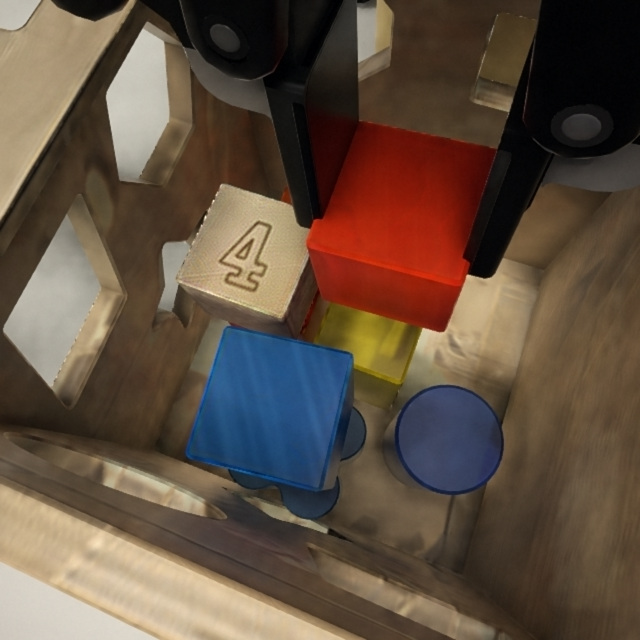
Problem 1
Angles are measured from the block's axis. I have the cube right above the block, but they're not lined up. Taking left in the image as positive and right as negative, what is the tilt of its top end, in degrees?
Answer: 3°
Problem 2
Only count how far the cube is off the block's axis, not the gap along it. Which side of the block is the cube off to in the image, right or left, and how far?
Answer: Right, 4 mm
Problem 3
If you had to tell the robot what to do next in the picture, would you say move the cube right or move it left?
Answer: I'd say move it left.
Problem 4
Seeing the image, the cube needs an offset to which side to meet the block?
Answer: The left
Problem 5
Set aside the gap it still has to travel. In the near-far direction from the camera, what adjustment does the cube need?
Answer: Move it nearer the camera.
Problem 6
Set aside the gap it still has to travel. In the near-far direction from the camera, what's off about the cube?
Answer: It's too far from the camera.
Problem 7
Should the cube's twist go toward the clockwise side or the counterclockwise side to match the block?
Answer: clockwise
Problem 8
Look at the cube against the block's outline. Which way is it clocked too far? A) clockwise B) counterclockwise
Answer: B
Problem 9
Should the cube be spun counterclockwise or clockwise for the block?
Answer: Clockwise
